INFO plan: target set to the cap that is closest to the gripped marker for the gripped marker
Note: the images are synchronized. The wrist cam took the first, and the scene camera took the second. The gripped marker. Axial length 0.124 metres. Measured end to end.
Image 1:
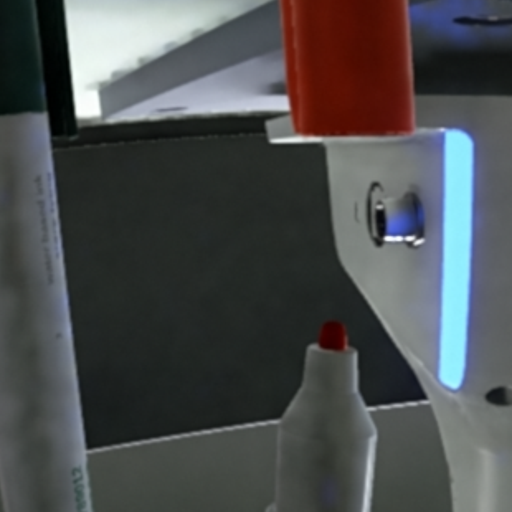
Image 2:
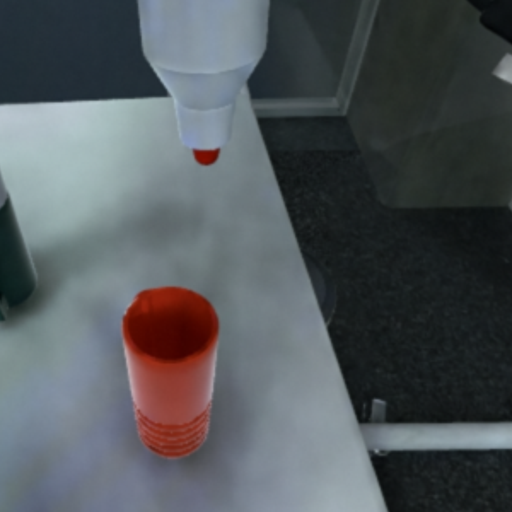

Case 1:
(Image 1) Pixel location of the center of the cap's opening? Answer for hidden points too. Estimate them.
[357, 133]

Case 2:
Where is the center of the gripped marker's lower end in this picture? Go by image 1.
[333, 321]

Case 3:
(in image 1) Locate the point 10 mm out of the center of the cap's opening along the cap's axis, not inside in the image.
[361, 199]

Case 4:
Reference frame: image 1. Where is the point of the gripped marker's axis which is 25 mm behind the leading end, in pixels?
[323, 483]

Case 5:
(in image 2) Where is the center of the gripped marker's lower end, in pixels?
[206, 162]

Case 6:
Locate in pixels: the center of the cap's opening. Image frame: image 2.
[170, 323]

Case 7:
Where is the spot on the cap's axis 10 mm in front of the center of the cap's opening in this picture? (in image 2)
[169, 287]

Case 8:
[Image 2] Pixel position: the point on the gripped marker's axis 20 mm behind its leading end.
[203, 9]

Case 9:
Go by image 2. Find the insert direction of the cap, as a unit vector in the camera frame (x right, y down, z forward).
[-0.01, 0.61, 0.79]

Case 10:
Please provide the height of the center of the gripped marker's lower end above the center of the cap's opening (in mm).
27.2 mm

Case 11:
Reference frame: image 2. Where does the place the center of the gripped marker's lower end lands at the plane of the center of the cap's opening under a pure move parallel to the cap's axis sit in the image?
[200, 282]

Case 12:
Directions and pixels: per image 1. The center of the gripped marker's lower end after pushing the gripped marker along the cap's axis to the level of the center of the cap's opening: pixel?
[321, 133]

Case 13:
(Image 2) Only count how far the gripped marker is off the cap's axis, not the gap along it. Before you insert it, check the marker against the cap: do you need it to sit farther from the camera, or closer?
Closer

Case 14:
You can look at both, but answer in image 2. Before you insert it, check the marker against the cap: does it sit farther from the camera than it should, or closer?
Farther

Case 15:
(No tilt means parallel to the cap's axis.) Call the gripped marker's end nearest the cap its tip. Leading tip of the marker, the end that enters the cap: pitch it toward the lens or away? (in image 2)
Away

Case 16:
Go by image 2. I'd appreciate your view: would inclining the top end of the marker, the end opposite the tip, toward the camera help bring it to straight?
Yes

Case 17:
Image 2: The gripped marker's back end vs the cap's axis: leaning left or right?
Left

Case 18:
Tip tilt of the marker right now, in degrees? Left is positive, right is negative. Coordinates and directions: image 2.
-3°

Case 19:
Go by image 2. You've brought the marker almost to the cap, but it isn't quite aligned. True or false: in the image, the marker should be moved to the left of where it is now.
True

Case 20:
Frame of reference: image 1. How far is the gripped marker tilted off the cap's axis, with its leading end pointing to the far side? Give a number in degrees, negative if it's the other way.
0
